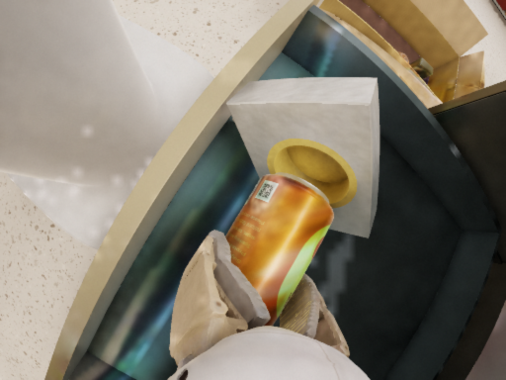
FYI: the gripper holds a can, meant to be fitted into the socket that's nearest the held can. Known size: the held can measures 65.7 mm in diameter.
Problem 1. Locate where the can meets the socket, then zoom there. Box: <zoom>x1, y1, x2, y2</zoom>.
<zoom>150, 60, 400, 310</zoom>
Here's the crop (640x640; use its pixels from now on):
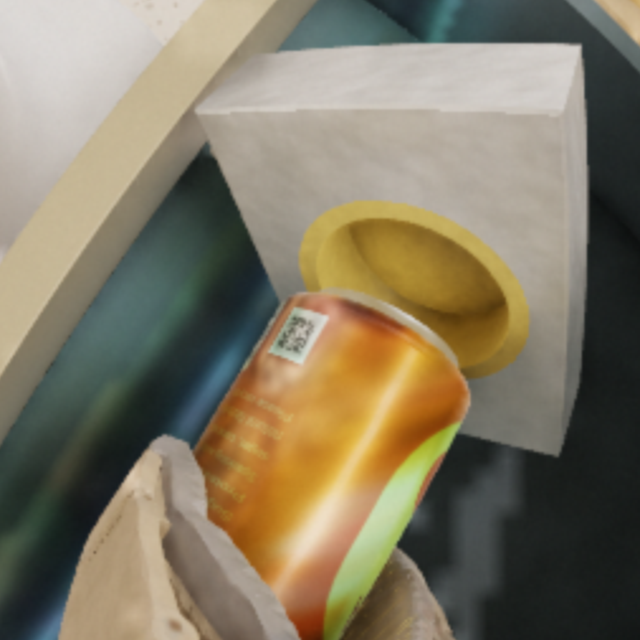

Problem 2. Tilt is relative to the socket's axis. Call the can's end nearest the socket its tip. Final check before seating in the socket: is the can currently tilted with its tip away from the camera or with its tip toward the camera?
It is tilted with its tip 18° toward the camera.

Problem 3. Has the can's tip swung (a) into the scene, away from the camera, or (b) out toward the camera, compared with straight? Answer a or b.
b

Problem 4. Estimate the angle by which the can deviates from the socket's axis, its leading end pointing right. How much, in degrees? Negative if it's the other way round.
1
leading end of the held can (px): (388, 331)
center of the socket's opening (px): (409, 300)
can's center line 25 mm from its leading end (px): (349, 401)
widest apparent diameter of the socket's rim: 207 px
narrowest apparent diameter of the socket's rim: 130 px
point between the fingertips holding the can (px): (273, 510)
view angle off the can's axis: 73 deg
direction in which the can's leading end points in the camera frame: [0.51, -0.84, 0.19]
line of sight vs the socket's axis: 52 deg
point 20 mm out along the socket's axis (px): (386, 346)
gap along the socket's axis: 14 mm
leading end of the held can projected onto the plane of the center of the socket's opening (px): (404, 298)
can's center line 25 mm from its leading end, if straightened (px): (355, 394)
